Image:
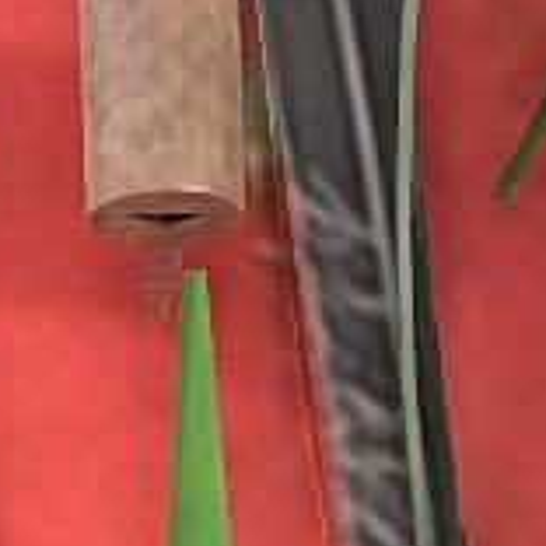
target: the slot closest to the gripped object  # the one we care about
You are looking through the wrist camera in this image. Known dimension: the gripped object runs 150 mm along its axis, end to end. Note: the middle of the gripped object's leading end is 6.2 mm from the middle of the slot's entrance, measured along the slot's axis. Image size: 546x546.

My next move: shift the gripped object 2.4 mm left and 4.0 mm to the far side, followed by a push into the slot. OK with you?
No. Tilt the gripped object's rear end 4° to the far side, pivoting on its leading end. Then make that move, and guide it straight in.
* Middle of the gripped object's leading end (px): (193, 271)
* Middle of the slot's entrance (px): (166, 220)
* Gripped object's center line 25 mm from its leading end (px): (200, 542)
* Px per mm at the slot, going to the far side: 3.6
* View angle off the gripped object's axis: 70°
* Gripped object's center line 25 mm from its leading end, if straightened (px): (202, 542)
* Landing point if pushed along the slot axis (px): (191, 204)
